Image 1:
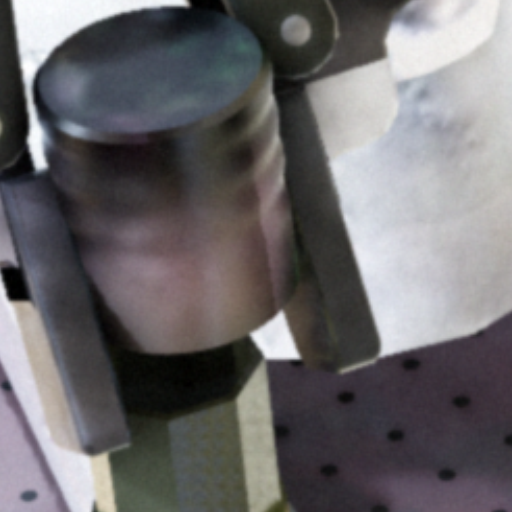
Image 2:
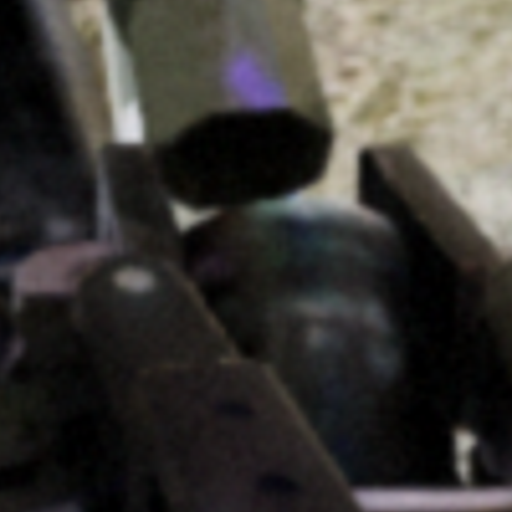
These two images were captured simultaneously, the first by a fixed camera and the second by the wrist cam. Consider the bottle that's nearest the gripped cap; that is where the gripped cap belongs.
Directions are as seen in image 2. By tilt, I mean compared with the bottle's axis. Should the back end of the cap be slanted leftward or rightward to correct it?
It should be slanted rightward.
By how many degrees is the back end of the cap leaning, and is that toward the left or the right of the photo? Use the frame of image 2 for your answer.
2°, toward the left.
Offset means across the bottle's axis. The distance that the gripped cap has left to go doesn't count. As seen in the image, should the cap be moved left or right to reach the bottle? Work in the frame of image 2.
Left
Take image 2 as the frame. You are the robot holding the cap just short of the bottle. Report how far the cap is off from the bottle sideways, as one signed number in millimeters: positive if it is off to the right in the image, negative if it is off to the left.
+2.2 mm
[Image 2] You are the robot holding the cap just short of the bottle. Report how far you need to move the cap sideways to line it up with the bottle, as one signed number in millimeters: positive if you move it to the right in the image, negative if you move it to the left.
-2.2 mm
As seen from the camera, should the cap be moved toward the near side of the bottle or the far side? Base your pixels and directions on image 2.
near
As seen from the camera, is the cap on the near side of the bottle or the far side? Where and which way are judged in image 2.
far
